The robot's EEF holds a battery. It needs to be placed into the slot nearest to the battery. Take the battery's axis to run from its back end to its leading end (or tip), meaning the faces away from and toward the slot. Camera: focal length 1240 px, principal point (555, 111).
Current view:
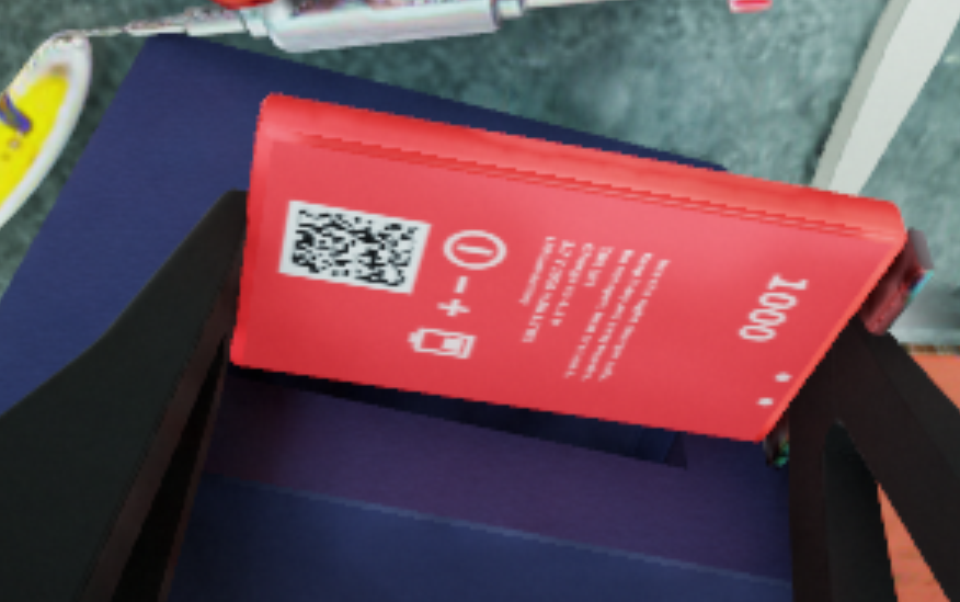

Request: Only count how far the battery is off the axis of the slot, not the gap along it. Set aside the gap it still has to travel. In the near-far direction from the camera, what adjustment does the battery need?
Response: Move it nearer the camera.
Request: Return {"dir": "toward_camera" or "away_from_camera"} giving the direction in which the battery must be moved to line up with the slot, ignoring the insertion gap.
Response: {"dir": "toward_camera"}
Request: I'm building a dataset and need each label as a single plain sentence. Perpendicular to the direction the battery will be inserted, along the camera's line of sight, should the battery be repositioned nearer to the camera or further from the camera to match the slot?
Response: It should be repositioned nearer to the camera.
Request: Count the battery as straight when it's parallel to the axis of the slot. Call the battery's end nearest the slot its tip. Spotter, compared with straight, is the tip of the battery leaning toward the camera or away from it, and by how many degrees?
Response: Away from the camera, 13.0°
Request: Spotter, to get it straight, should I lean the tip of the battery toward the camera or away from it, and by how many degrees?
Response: Toward the camera, 13.0°
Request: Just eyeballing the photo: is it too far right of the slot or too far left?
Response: It's too far right.
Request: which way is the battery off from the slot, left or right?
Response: right
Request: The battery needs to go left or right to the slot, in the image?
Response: Left
